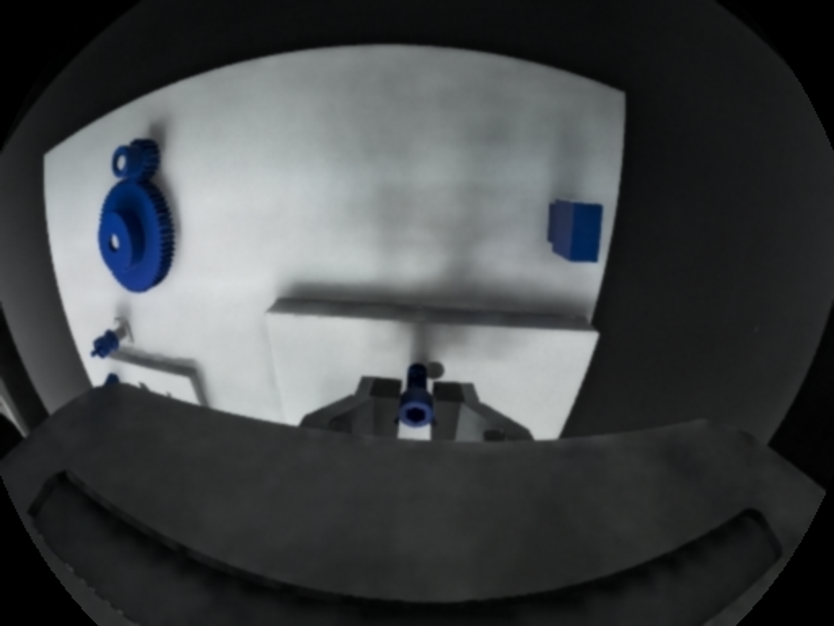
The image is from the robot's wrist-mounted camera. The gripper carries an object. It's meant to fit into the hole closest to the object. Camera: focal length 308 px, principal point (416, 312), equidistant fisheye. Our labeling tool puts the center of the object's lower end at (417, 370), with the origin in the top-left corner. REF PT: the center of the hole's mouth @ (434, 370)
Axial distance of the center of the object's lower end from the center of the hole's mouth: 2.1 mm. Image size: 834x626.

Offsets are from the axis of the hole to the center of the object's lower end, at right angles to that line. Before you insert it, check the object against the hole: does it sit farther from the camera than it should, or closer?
Closer

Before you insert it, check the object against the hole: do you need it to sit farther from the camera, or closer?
Farther

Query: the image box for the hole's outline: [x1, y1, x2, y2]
[423, 362, 444, 379]

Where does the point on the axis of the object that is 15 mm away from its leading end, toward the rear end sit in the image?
(416, 392)

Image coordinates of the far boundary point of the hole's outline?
(434, 379)

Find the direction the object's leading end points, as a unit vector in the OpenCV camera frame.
[0.02, -0.39, 0.92]

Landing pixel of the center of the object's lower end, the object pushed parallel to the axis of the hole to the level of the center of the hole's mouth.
(417, 367)

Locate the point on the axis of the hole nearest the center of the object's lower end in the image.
(434, 373)

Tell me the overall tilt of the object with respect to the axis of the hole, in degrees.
1
